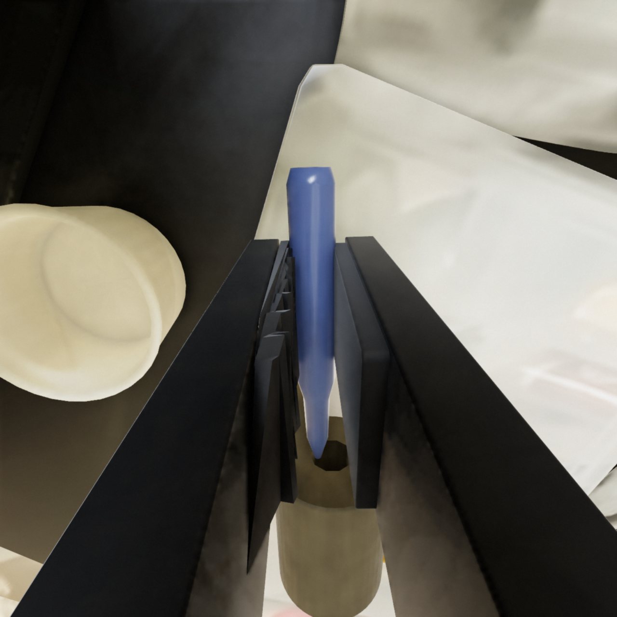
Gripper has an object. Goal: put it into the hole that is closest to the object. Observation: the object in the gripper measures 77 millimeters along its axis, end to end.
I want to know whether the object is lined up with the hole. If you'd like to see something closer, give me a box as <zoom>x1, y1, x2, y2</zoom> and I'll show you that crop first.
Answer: <zoom>220, 320, 400, 500</zoom>
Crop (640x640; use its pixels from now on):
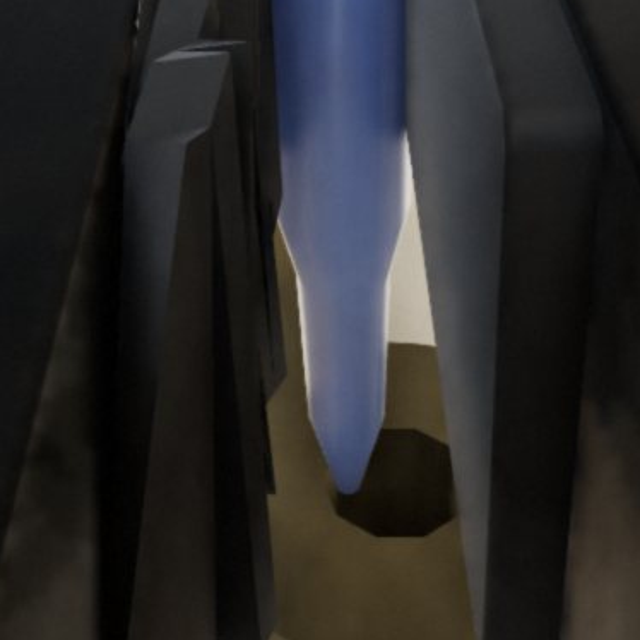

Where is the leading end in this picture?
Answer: (348, 484)

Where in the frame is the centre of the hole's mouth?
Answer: (396, 480)

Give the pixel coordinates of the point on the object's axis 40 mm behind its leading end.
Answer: (337, 49)

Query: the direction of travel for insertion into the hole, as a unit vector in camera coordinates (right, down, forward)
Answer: [0.01, 0.93, 0.38]

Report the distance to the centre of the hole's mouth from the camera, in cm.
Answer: 11.3 cm

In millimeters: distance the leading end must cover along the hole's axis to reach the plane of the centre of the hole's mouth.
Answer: 3 mm

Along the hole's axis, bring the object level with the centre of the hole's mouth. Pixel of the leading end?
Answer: (348, 514)

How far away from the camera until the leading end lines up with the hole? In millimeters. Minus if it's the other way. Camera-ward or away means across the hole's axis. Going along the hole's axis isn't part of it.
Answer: 4

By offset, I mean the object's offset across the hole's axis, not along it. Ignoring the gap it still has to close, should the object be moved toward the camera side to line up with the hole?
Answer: No

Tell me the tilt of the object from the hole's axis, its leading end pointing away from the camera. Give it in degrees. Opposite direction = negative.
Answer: 2

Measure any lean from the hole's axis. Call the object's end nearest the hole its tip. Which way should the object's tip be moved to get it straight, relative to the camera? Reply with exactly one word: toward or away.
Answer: toward
